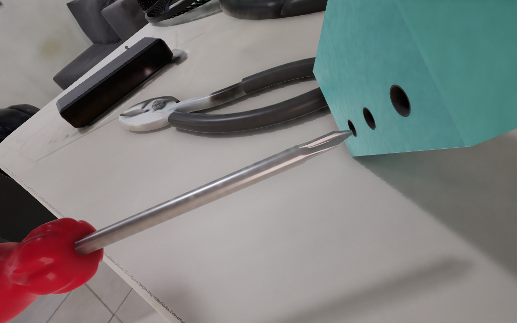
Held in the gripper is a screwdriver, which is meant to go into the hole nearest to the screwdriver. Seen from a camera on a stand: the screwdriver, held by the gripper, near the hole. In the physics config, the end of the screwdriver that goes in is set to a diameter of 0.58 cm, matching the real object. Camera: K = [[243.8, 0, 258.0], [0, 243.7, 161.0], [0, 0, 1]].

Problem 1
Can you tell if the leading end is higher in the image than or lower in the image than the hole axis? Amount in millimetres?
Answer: Lower, 1.7 mm
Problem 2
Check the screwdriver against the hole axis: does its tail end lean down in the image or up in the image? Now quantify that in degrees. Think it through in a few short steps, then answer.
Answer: Leading end at (352, 132)
50 mm back along its center line: (196, 197)
If it were straight, that would be at (198, 198)
The difference has a component of 1.7 px up in the image
At about 3.23 px/mm, that's 1.7 / 3.23 = 0.5 mm
Its tail end leans asin(0.5 / 50) = 1° that way, so its leading end points down in the image
Answer: Up, 1 degree
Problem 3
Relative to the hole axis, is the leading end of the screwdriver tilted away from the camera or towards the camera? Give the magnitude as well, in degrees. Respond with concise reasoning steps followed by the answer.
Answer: Leading end at (352, 132)
50 mm back along its center line: (196, 197)
If it were straight, that would be at (198, 198)
The difference has a component of 1.3 px towards the camera
At about 1.35 px/mm, that's 1.3 / 1.35 = 1.0 mm
Its tail end leans asin(1.0 / 50) = 1° that way, so its leading end points away from the camera
Answer: Away, 1 degree
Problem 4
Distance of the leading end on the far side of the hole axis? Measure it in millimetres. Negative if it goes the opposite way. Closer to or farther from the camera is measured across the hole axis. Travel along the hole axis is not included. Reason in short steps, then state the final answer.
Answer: Leading end at (352, 132), hole at (368, 118)
Gap along the axis ≈ 8.0 mm
Pushed straight in, it lands at (379, 120)
Its miss has a component of 8.8 px towards the camera
Scale that way ≈ 1.24 px/mm
Offset = 8.8 / 1.24 = 7.1 mm
Answer: -7.1
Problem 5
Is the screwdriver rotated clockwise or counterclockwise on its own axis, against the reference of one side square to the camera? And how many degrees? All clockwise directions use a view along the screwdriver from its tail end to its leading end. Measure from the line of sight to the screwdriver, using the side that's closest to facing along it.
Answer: Counterclockwise, 10 degrees
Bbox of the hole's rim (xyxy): [363, 108, 374, 128]
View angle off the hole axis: 72 degrees
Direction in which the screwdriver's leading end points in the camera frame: [0.91, -0.39, -0.11]
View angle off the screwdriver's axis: 75 degrees
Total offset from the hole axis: 7.3 mm
